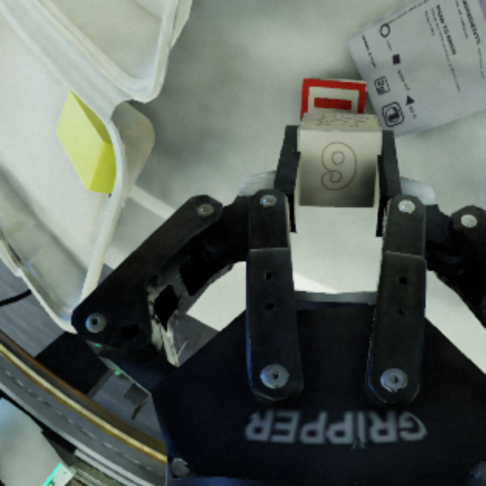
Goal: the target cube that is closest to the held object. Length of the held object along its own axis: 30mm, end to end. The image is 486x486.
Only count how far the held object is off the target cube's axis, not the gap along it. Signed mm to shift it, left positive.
4.0 mm
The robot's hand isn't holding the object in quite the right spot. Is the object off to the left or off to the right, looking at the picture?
It's off to the right.
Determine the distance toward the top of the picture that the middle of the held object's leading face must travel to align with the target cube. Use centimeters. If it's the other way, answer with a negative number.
1.30
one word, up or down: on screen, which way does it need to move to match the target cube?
up
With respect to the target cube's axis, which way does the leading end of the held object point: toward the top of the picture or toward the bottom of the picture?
Up
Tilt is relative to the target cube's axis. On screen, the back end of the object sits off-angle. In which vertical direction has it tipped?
Down
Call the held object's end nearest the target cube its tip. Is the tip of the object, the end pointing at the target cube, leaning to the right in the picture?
No
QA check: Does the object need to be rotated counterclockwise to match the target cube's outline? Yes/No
No
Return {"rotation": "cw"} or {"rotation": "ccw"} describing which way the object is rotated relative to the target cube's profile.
{"rotation": "ccw"}
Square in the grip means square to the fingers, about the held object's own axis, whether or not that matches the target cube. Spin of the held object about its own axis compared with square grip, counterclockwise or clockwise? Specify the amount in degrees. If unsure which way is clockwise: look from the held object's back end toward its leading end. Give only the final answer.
1 degree counterclockwise
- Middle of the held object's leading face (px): (339, 147)
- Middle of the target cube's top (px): (332, 113)
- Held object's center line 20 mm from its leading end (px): (338, 161)
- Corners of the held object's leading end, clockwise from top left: (304, 112), (375, 114), (372, 180), (303, 178)
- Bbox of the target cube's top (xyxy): [298, 78, 366, 148]
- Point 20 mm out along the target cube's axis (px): (328, 118)
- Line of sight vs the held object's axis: 16 degrees
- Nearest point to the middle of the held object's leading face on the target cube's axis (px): (329, 116)
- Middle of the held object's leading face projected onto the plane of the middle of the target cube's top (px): (341, 141)
